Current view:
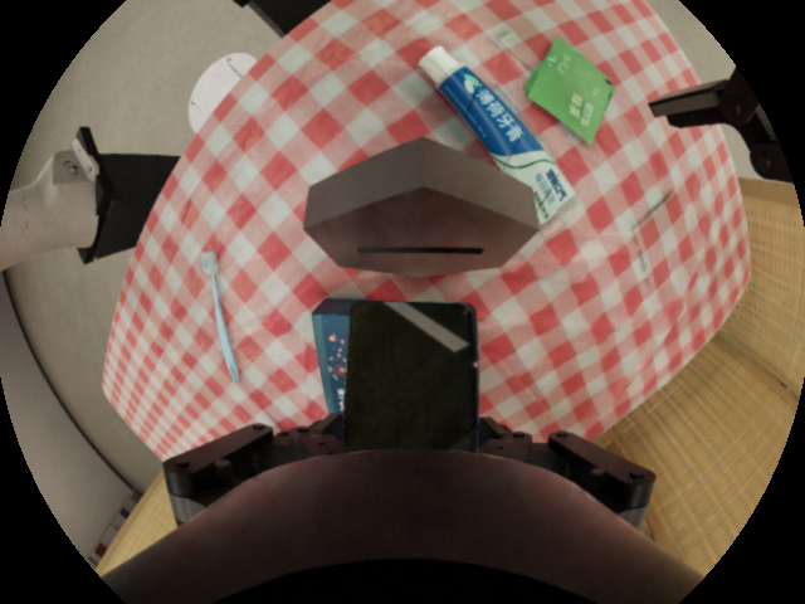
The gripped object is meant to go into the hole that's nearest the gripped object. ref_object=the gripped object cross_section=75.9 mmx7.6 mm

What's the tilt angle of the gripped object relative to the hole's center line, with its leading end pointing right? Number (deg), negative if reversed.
0.2

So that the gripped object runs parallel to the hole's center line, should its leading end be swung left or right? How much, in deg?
Left, 0.2°

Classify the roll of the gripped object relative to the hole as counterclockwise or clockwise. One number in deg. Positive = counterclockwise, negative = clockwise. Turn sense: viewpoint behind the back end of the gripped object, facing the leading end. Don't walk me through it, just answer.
-1.2

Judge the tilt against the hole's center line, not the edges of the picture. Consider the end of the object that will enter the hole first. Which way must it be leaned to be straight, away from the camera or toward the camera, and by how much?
Toward the camera, 12.7°

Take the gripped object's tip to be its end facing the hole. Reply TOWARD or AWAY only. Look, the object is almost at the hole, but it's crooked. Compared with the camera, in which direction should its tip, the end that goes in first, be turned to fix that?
TOWARD

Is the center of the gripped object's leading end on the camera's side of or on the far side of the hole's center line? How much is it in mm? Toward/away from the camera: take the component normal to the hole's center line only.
Unclear from this view: somewhere between 2 mm to the camera's side and 9 mm to the far side. I'd look again from closer, or from another side.
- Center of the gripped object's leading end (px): (412, 302)
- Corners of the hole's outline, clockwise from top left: (356, 247), (485, 248), (481, 254), (359, 253)
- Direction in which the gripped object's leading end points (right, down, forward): [0.03, -0.93, 0.37]
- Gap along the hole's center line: 33 mm
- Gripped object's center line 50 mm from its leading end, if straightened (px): (412, 386)
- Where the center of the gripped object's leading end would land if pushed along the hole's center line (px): (413, 250)
